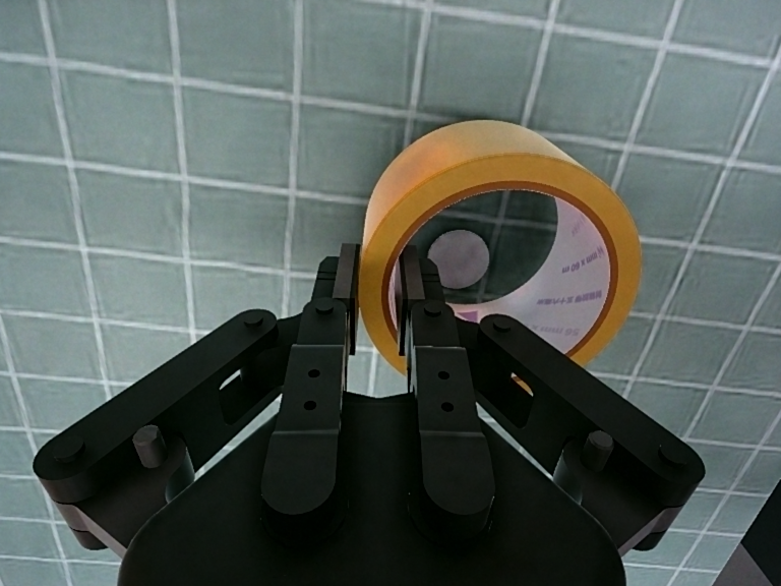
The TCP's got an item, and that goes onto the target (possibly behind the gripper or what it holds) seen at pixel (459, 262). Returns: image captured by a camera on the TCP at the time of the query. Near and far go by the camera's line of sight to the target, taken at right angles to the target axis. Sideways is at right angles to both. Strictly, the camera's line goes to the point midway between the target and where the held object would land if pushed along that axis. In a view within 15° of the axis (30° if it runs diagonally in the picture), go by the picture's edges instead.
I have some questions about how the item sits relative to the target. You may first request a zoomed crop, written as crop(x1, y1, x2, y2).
crop(280, 40, 600, 360)
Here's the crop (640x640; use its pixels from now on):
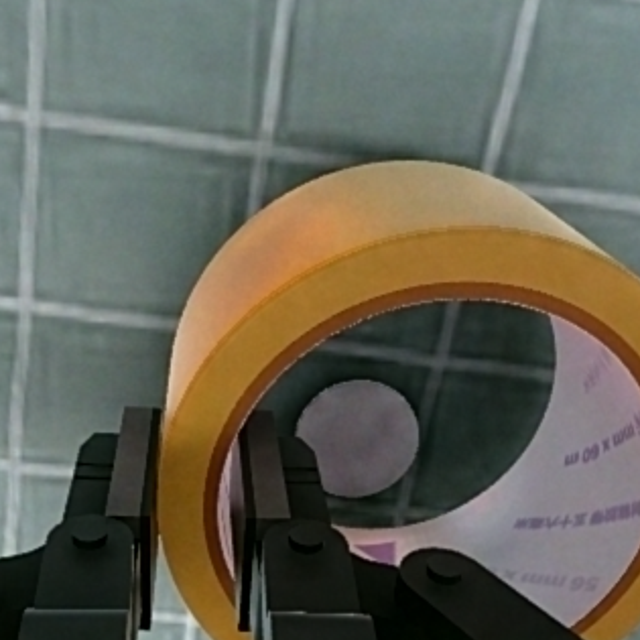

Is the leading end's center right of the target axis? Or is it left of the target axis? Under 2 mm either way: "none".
Right

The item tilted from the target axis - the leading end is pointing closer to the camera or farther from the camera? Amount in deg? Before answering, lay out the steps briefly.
If it were straight, the item would be seen about 22° from end-on
It's seen about 25° from end-on
Its tail end leans 25 - 22 = 3° farther from the camera, so its leading end points closer to the camera
Final answer: 3 degrees closer

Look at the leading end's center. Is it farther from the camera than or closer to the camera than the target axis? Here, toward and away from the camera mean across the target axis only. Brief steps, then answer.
Leading end at (385, 385), target at (358, 444)
Gap along the axis ≈ 3.2 mm
Pushed straight on, it lands at (383, 381)
Its miss has a component of 46.9 px closer to the camera
Scale that way ≈ 4.06 px/mm
Offset = 46.9 / 4.06 = 11.6 mm
Final answer: Closer

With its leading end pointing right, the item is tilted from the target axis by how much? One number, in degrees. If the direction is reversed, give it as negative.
3

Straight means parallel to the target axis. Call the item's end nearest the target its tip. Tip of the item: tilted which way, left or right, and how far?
3° to the right

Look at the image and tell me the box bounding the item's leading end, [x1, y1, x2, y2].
[171, 160, 604, 563]

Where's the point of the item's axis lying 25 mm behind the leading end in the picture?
(405, 435)

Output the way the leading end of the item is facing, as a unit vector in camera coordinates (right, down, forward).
[0.00, -0.50, 0.86]

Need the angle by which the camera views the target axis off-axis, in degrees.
25

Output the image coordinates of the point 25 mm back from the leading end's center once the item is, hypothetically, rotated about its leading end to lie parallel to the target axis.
(409, 428)

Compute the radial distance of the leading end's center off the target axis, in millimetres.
15.9
